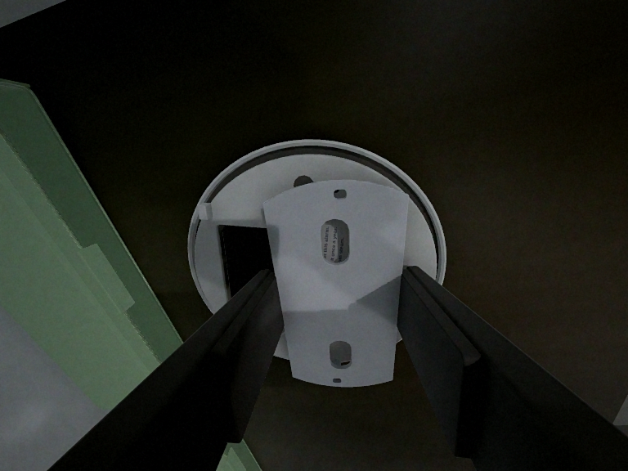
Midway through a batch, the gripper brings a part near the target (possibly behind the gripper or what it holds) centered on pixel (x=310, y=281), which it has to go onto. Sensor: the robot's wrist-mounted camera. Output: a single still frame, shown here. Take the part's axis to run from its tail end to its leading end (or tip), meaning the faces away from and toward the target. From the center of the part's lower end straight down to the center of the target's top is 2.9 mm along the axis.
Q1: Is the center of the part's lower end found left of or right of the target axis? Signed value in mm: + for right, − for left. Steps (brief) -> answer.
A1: Leading end at [337, 296], target at [310, 281]
Gap along the axis ≈ 2.9 mm
Pushed straight on, it lands at [337, 291]
Its miss has a component of 27.4 px right
Scale that way ≈ 2.55 px/mm
Offset = 27.4 / 2.55 = 10.7 mm
Final answer: 10.7
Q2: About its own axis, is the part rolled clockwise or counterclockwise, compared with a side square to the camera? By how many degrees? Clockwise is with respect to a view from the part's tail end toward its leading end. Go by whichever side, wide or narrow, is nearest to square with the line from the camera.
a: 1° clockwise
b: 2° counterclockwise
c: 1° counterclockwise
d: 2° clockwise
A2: d
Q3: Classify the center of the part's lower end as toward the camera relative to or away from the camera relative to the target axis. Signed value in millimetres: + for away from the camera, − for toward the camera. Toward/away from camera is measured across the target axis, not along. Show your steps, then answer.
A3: Leading end at [337, 296], target at [310, 281]
Gap along the axis ≈ 2.9 mm
Pushed straight on, it lands at [337, 291]
Its miss has a component of 7.9 px away from the camera
Scale that way ≈ 2.09 px/mm
Offset = 7.9 / 2.09 = 3.8 mm
Final answer: 3.8
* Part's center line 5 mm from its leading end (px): [338, 305]
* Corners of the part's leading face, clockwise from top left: [333, 204], [346, 204], [340, 362], [331, 361]
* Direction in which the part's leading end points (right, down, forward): [0.08, -0.39, 0.92]
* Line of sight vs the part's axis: 38°
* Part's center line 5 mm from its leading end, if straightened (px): [338, 305]
